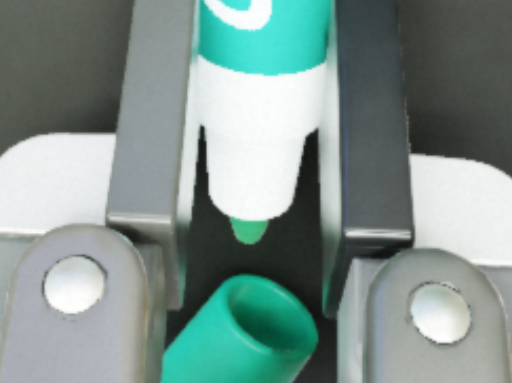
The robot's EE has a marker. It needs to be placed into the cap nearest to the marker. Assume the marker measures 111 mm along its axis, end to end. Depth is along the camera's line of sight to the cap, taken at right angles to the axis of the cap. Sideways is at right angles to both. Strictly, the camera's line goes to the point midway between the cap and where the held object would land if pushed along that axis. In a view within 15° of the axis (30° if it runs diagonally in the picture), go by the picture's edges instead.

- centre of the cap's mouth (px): (268, 315)
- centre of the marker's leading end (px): (248, 237)
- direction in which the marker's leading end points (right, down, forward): [-0.03, 0.89, 0.46]
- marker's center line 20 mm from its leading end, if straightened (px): (317, 125)
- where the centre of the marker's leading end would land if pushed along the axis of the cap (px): (208, 301)
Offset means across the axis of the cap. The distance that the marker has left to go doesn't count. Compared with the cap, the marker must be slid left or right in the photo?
Right
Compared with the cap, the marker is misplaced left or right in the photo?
Left
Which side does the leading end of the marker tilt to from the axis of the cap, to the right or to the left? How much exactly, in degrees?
21.1° right
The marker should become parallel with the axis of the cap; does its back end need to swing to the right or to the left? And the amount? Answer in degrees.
21.1° right
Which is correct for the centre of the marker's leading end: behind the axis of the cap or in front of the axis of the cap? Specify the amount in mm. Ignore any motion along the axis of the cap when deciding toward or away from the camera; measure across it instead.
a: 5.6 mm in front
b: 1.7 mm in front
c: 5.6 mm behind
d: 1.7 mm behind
a
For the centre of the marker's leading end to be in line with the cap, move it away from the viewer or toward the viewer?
away
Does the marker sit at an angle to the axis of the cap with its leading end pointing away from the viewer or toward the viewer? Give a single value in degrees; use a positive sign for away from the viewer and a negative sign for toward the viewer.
10.5
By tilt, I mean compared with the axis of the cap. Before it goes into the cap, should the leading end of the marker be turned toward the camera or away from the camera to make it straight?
toward
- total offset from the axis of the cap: 10.0 mm
